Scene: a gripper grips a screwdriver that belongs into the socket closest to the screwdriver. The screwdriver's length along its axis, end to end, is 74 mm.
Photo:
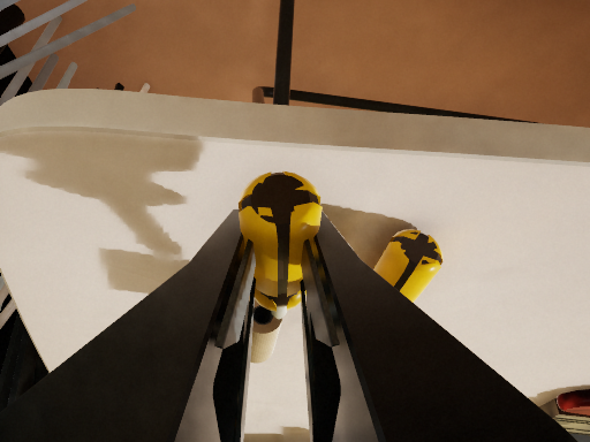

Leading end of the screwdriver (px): [278, 314]
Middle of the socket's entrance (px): [262, 314]
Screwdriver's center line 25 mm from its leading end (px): [279, 288]
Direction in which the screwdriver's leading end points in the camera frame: [-0.03, 0.50, 0.87]
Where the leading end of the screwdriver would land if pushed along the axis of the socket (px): [278, 316]
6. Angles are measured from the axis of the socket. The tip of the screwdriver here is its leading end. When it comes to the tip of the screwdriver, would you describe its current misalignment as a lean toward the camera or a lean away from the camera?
Away
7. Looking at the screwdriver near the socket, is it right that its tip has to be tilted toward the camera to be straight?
Yes
